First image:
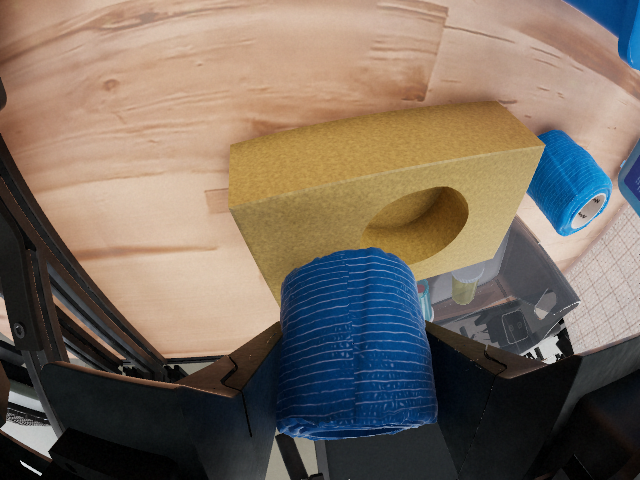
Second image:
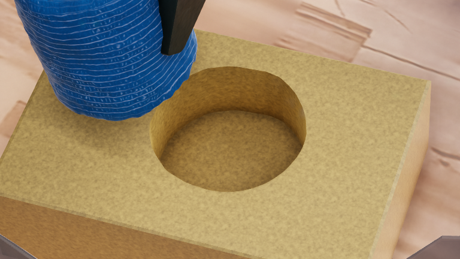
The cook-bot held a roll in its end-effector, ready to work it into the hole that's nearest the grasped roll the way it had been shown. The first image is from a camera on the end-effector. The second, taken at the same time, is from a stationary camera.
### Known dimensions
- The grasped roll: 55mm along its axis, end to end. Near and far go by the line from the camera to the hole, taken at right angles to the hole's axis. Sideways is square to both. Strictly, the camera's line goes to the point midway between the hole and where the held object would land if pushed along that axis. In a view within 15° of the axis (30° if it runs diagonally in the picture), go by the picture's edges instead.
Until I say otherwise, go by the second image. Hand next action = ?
Tilt the roll's back end 8.3° to the right and 6.7° nearer to the camera, pivoting on its leading end. Move the roll 30.5 mm to the right and 16.4 mm nearer to the camera. Then guide it straight in.
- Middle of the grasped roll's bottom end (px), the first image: [347, 283]
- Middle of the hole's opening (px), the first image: [416, 232]
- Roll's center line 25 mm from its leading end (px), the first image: [351, 346]
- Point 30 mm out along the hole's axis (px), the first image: [444, 291]
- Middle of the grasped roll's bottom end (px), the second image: [126, 68]
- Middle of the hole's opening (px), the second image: [228, 126]
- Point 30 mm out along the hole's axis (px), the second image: [222, 70]
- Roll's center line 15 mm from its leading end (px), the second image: [114, 36]
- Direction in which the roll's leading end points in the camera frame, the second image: [0.21, 0.65, 0.73]
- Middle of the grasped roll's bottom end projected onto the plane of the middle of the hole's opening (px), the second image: [131, 99]
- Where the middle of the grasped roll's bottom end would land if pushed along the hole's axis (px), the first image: [337, 248]
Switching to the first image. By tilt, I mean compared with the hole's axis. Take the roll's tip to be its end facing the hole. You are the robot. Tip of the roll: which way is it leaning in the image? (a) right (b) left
a
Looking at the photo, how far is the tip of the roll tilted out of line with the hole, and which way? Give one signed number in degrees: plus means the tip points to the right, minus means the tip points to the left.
9.4°
